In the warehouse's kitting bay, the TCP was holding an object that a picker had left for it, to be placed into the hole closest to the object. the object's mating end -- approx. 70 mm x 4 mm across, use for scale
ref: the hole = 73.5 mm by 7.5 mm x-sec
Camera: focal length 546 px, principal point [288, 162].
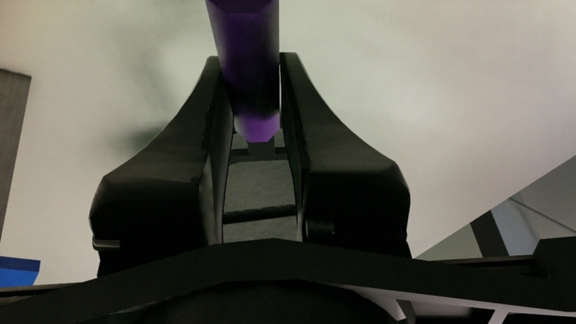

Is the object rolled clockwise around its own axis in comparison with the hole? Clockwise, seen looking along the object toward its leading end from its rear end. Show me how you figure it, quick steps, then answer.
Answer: Across its leading end, its midline runs from [207, 192] to [324, 186]
Matched to the hole, that would run from [207, 196] to [323, 182]
So it's rolled about 5° clockwise
So: yes
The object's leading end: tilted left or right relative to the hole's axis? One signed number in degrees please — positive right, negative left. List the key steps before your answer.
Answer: Leading end at [266, 189]
50 mm back along its center line: [263, 166]
If it were straight, that would be at [264, 157]
The difference has a component of 1.1 px left
At about 1.96 px/mm, that's 1.1 / 1.96 = 0.6 mm
Its rear end leans asin(0.6 / 50) = 1° that way, so its leading end points right
So: +1
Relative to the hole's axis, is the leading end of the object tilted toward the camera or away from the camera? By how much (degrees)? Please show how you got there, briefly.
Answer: Leading end at [266, 189]
50 mm back along its center line: [263, 166]
If it were straight, that would be at [264, 157]
The difference has a component of 8.5 px toward the camera
At about 1.82 px/mm, that's 8.5 / 1.82 = 4.7 mm
Its rear end leans asin(4.7 / 50) = 5° that way, so its leading end points away from the camera
So: away, 5°
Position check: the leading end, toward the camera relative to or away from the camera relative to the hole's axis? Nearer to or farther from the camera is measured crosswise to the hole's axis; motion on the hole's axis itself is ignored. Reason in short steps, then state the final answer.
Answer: Leading end at [266, 189], hole at [269, 212]
Gap along the axis ≈ 5.4 mm
Pushed straight in, it lands at [266, 192]
Its miss has a component of 20.4 px away from the camera
Scale that way ≈ 1.59 px/mm
Offset = 20.4 / 1.59 = 12.8 mm
So: away
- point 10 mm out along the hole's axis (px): [269, 207]
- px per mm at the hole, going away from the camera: 1.6
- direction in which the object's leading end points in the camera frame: [-0.01, 0.28, 0.96]
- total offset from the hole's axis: 12.9 mm
